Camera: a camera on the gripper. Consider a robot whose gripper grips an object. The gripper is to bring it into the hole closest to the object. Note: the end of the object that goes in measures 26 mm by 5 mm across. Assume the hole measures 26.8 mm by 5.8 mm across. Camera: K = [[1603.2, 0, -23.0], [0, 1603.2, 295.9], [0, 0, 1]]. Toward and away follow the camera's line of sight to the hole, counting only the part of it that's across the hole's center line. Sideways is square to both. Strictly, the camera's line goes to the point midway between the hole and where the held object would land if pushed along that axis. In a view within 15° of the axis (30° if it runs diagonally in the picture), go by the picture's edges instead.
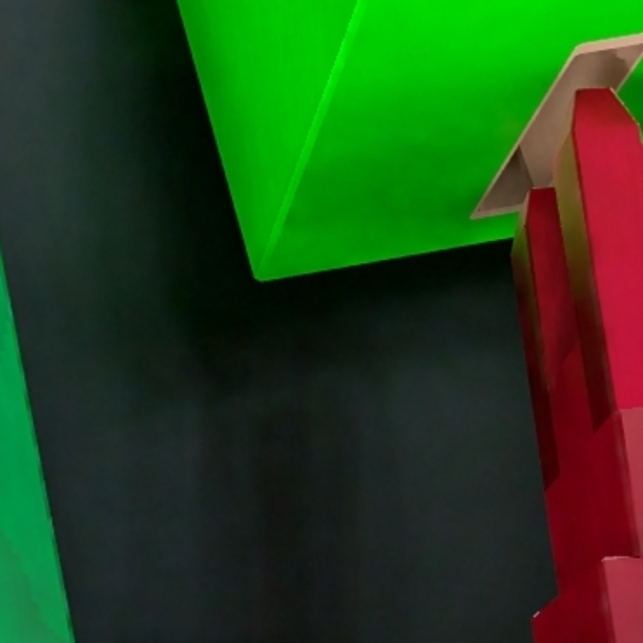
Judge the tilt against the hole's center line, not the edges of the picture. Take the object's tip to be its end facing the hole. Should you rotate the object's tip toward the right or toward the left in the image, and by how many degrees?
Toward the left, 9.9°
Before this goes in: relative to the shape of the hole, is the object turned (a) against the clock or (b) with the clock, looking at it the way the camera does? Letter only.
a
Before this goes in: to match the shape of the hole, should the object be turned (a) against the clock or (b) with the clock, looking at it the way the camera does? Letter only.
b
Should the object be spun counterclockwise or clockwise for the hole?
Clockwise
